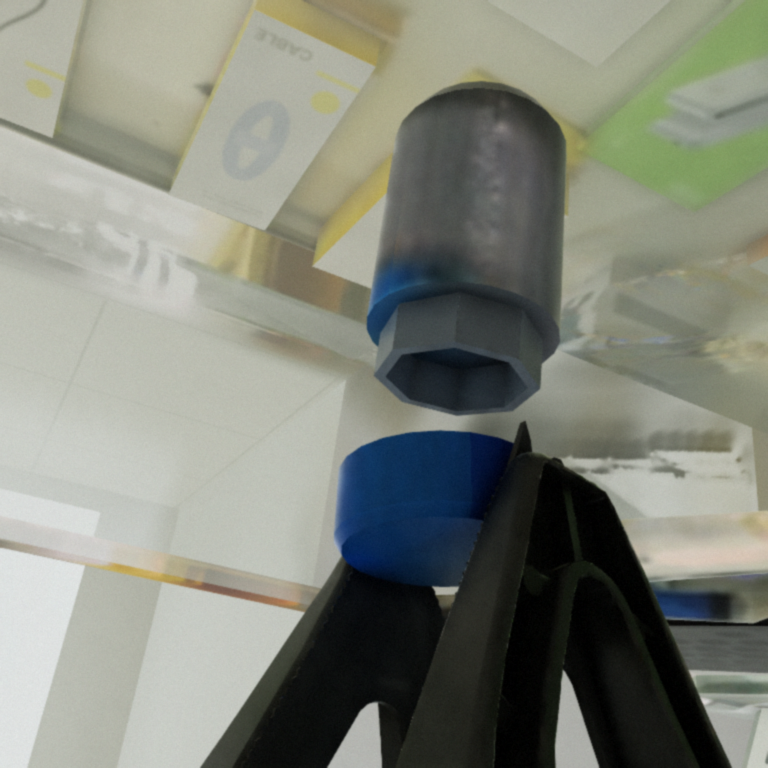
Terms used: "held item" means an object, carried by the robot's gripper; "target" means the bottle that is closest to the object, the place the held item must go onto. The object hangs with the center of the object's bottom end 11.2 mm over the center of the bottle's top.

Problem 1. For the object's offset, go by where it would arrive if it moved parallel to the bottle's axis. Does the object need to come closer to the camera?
Yes.
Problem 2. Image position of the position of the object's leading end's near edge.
[445, 430]
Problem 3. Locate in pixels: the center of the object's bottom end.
[441, 479]
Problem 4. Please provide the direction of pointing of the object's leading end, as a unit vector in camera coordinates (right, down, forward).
[0.04, -0.85, 0.52]
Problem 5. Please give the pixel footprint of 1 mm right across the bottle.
8.0
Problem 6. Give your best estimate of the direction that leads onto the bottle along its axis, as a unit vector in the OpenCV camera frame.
[0.12, -0.90, 0.43]
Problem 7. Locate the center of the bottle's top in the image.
[455, 382]
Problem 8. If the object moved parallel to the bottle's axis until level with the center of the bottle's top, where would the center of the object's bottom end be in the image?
[449, 398]
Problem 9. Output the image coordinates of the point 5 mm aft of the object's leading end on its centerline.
[441, 517]
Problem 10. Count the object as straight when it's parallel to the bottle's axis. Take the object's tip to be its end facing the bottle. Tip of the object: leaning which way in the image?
Left
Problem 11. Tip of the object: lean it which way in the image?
Right
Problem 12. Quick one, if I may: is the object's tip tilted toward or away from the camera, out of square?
Away
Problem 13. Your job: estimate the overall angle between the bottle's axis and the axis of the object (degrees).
8°
